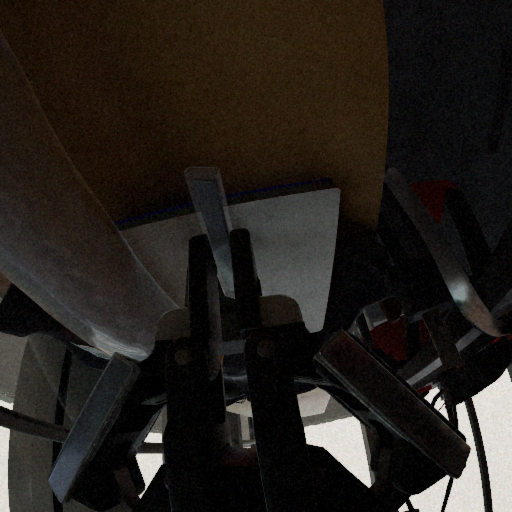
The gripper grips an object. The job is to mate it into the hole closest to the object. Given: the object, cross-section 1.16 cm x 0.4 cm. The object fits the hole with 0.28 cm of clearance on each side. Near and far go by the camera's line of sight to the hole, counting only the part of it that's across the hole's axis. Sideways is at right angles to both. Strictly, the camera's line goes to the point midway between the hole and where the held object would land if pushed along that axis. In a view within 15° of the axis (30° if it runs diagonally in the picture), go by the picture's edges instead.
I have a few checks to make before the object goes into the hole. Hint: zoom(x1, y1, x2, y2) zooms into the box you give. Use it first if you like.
zoom(190, 230, 310, 350)
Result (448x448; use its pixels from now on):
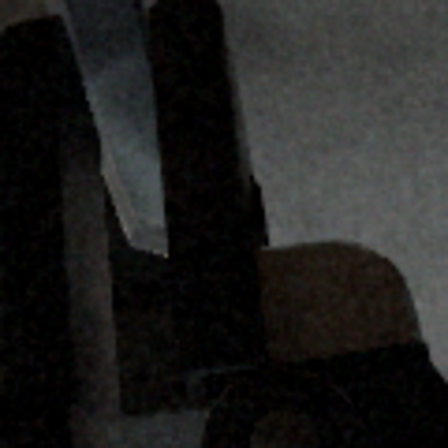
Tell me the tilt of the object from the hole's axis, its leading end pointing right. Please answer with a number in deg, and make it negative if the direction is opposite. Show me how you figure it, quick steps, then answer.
Leading end at (173, 246)
30 mm back along its center line: (128, 93)
If it were straight, that would be at (105, 103)
The difference has a component of 24.5 px right
At about 9.28 px/mm, that's 24.5 / 9.28 = 2.6 mm
Its rear end leans asin(2.6 / 30) = 5° that way, so its leading end points left
Final answer: -5
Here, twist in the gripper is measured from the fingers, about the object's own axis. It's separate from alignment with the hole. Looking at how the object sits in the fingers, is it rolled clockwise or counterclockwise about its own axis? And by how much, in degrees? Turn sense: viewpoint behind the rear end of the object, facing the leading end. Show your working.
Across its leading end, its midline runs from (133, 235) to (213, 257)
Square in the fingers, that would run from (130, 252) to (216, 240)
So it's rolled about 26° clockwise
Final answer: clockwise, 26°
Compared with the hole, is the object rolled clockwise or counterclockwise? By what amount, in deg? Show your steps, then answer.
Across its leading end, its midline runs from (133, 235) to (213, 257)
Matched to the hole, that would run from (130, 251) to (216, 240)
So it's rolled about 25° clockwise
Final answer: clockwise, 25°
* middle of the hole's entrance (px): (138, 277)
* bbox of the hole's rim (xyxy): [79, 237, 202, 316]
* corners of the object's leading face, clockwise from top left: (139, 224), (219, 244), (208, 269), (127, 247)
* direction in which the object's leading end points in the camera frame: [0.10, 0.67, 0.74]
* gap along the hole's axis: 6.3 mm
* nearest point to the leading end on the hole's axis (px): (125, 254)
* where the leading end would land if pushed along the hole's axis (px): (184, 269)
